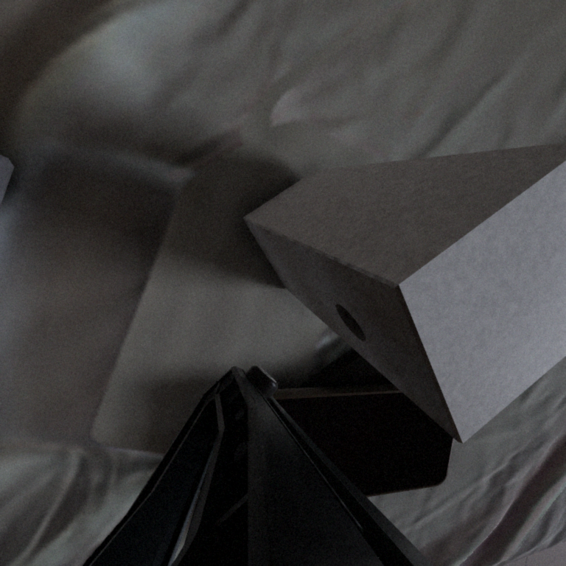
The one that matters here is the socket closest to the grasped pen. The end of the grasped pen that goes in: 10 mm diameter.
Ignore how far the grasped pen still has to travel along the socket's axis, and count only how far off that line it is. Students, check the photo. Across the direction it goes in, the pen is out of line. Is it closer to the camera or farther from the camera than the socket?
Closer
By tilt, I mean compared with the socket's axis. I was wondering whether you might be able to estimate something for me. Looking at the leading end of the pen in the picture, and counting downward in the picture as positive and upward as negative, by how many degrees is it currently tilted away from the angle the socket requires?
-15°
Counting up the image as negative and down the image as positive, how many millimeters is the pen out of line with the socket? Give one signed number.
-2.4 mm
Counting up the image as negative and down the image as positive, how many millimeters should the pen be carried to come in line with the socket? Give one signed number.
+2.4 mm
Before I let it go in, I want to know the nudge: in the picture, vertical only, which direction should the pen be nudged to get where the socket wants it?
Down
